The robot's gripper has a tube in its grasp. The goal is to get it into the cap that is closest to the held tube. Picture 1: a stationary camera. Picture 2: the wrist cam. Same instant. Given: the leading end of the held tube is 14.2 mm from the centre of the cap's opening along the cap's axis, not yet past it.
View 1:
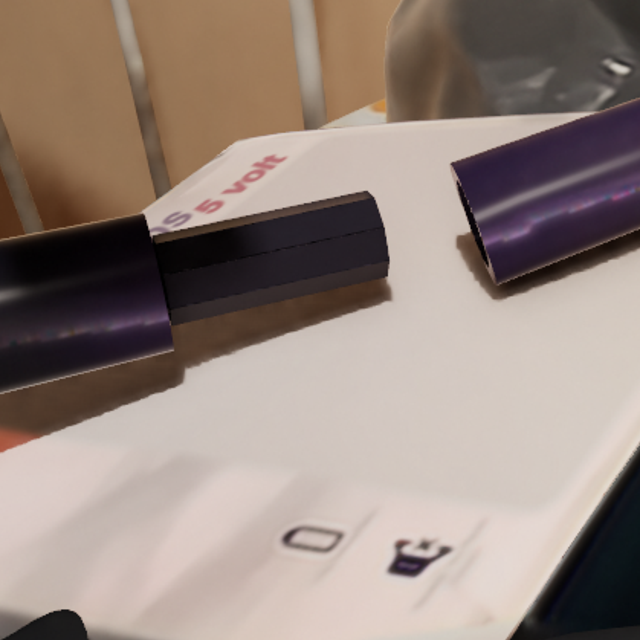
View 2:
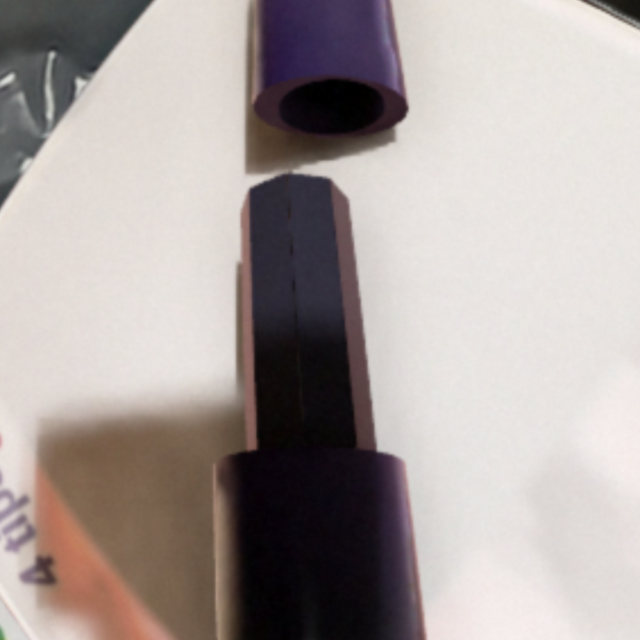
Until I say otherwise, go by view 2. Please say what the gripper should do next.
Swing the tube's tail end 12.1° away from the viewer, pivoting on its leading end. Move the tube 5.5 mm to the right. Then slide it straight in.
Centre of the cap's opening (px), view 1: (473, 223)
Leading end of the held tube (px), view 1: (377, 233)
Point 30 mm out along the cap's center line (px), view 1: (286, 291)
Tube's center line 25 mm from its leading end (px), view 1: (216, 268)
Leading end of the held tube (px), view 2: (294, 205)
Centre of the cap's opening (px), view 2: (331, 108)
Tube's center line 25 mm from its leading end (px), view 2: (306, 391)
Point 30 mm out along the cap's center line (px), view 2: (345, 323)
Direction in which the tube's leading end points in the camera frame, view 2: [-0.07, -0.90, 0.43]
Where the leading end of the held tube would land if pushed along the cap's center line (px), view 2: (290, 111)
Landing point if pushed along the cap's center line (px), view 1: (463, 202)
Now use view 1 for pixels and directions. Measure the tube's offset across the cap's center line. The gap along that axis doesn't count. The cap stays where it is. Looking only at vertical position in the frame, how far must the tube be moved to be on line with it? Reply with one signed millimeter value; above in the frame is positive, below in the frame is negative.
-3.6 mm
